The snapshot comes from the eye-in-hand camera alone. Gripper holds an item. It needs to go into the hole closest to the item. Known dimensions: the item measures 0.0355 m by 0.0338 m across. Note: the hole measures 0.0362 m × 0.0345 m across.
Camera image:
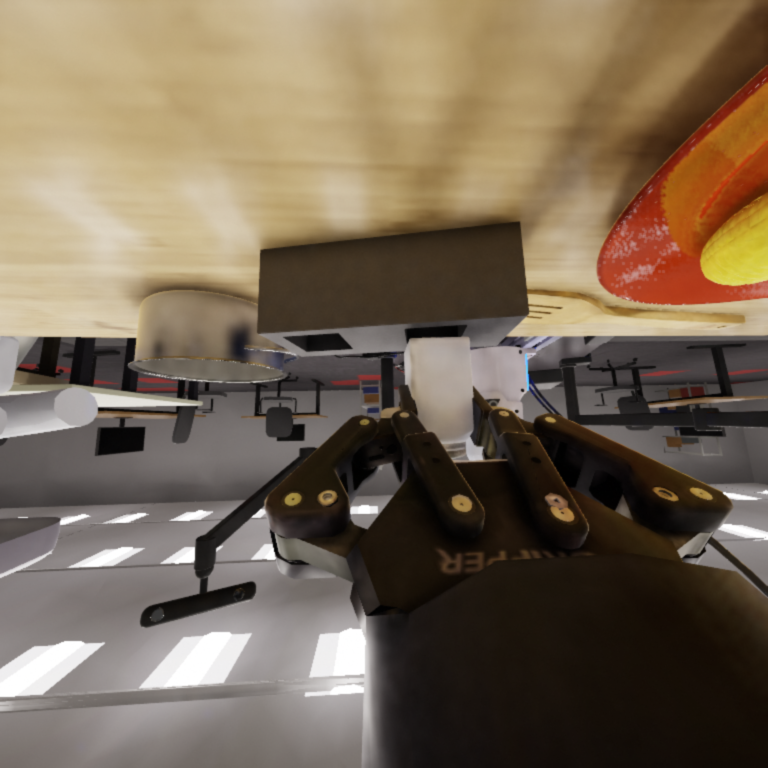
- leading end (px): [433, 345]
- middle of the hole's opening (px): [433, 336]
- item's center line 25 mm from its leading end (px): [435, 385]
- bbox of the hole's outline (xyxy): [404, 324, 467, 346]
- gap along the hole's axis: 5.1 mm
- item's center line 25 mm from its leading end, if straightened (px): [435, 385]
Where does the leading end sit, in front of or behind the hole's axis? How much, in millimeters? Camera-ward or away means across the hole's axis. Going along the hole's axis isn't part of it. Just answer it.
1.7 mm behind
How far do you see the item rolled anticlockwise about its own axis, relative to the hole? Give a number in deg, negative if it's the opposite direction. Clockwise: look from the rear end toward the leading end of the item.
-8
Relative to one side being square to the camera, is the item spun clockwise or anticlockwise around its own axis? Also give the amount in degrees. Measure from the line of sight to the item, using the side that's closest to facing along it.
12° clockwise
